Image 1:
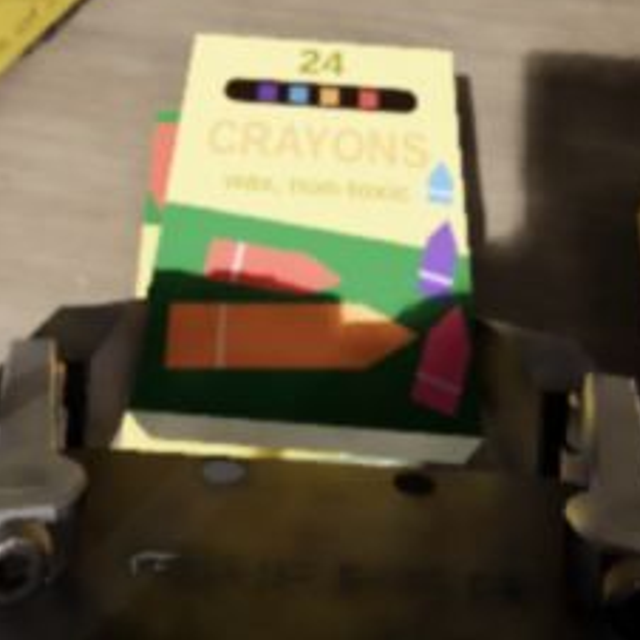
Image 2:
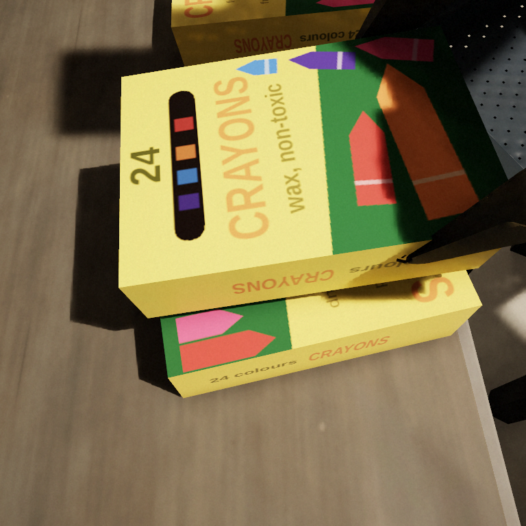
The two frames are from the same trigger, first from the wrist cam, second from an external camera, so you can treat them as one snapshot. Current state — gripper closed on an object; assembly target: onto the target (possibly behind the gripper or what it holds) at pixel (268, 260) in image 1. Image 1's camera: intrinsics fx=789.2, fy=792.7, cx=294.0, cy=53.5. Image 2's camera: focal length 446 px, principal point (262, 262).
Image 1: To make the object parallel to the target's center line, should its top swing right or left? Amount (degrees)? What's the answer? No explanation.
Right, 1 deg
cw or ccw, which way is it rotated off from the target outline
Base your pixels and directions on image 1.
cw
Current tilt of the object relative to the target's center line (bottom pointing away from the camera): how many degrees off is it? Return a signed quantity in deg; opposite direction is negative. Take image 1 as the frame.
-1
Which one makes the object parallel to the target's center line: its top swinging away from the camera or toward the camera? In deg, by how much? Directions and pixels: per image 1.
Toward, 1 deg
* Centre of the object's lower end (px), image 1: (315, 248)
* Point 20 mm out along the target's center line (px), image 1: (269, 225)
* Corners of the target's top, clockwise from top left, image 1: (154, 109), (381, 110), (419, 457), (116, 462)
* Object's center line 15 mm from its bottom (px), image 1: (318, 220)
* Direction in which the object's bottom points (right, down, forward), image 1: [-0.03, 0.64, 0.77]
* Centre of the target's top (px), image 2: (298, 241)
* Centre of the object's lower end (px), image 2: (293, 194)
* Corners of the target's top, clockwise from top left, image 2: (143, 187), (403, 132), (483, 306), (166, 379)
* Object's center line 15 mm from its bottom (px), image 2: (292, 165)
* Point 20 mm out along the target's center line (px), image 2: (299, 208)
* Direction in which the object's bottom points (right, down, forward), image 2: [0.08, 0.42, 0.90]
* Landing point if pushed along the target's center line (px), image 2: (293, 211)
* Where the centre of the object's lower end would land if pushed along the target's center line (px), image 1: (313, 264)
